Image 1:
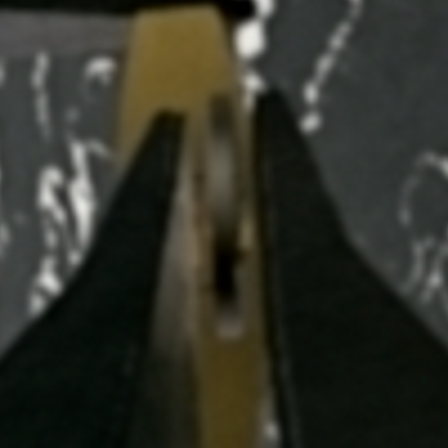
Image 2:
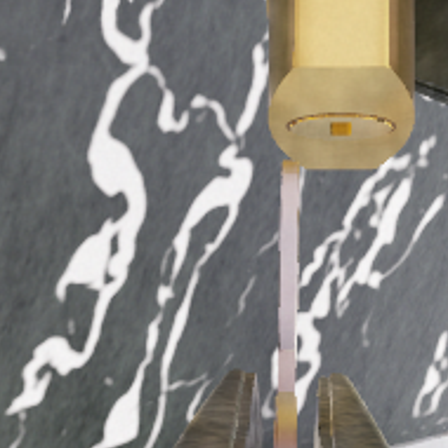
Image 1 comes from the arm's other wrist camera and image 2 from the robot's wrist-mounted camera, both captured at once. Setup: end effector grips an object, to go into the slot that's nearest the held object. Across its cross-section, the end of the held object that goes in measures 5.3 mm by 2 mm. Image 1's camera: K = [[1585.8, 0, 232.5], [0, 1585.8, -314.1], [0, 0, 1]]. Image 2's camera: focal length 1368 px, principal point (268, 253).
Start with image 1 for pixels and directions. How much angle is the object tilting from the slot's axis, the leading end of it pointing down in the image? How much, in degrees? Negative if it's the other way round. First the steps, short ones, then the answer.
Leading end at (240, 227)
30 mm back along its center line: (227, 217)
If it were straight, that would be at (223, 208)
The difference has a component of 9.0 px down in the image
At about 12.25 px/mm, that's 9.0 / 12.25 = 0.7 mm
Its tail end leans asin(0.7 / 30) = 1° that way, so its leading end points up in the image
Answer: -1
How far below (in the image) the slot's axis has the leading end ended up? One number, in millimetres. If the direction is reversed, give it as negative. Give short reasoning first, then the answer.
Leading end at (240, 227), slot at (191, 233)
Gap along the axis ≈ 3.6 mm
Pushed straight in, it lands at (242, 229)
Its miss has a component of 3.6 px up in the image
Scale that way ≈ 9.99 px/mm
Offset = 3.6 / 9.99 = 0.4 mm
Answer: -0.4
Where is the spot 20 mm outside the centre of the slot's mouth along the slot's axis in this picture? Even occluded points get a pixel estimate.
(174, 222)
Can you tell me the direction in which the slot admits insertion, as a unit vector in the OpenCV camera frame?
[0.05, 0.37, 0.93]
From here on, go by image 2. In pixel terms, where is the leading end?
(290, 161)
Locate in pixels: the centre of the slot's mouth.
(340, 128)
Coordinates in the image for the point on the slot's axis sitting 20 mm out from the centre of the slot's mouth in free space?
(340, 312)
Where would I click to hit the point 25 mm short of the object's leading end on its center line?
(286, 393)
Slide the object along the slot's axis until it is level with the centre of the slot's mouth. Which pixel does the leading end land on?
(290, 128)
